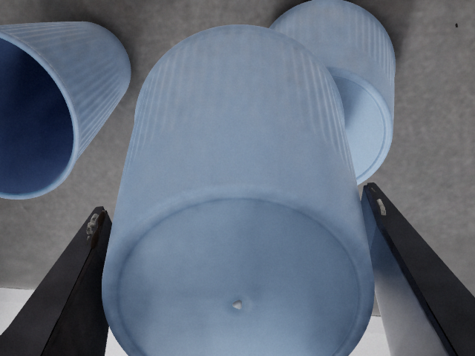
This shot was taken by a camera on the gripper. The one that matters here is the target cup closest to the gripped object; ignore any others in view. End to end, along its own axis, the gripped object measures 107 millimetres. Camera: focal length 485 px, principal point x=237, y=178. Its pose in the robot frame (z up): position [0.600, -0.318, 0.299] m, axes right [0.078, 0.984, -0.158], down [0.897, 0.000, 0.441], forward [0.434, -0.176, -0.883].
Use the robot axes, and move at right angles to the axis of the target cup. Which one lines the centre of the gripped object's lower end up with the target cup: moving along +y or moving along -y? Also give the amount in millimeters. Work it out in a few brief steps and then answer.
Move right ≈ 33.6 mm, along [0.24, 0.97, 0.00]
Move farther from the camera ≈ -2.3 mm, along [0.97, -0.24, 0.00]
y: 33.6 × 0.97 + -2.3 × -0.24 = 33.1 mm
Answer: 33.1 mm +y

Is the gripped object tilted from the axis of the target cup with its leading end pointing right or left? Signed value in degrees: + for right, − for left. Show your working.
Leading end at x=239, y=131
50 mm back along its center line: x=238, y=186
If it were straight, that would be at x=214, y=188
The difference has a component of 23.2 px right
At about 3.18 px/mm, that's 23.2 / 3.18 = 7.3 mm
Its back end leans asin(7.3 / 50) = 8° that way, so its leading end points left
Answer: -8

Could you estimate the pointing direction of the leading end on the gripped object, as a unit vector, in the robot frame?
[0.01, -0.15, -0.99]

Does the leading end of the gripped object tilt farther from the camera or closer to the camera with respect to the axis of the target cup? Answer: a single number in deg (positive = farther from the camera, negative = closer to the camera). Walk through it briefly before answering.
Leading end at x=239, y=131
50 mm back along its center line: x=238, y=186
If it were straight, that would be at x=214, y=188
The difference has a component of 6.5 px closer to the camera
At about 2.79 px/mm, that's 6.5 / 2.79 = 2.3 mm
Its back end leans asin(2.3 / 50) = 3° that way, so its leading end points farther from the camera
Answer: 3

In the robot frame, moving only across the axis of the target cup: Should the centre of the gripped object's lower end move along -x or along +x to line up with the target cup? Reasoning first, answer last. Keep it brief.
Move right ≈ 33.6 mm, along [0.24, 0.97, 0.00]
Move farther from the camera ≈ -2.3 mm, along [0.97, -0.24, 0.00]
x: 33.6 × 0.24 + -2.3 × 0.97 = 5.8 mm
Answer: +x

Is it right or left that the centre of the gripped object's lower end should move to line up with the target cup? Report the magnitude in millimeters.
33.6 mm right

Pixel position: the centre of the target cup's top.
x=322, y=135

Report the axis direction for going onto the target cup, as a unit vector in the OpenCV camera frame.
[0.16, -0.44, 0.88]

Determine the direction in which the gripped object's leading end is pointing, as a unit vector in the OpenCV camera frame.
[0.01, -0.43, 0.90]

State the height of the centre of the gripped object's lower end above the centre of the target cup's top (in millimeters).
9.4

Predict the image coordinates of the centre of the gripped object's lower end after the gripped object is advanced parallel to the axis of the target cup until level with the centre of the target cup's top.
x=242, y=123

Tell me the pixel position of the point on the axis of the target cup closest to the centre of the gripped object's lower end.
x=322, y=143
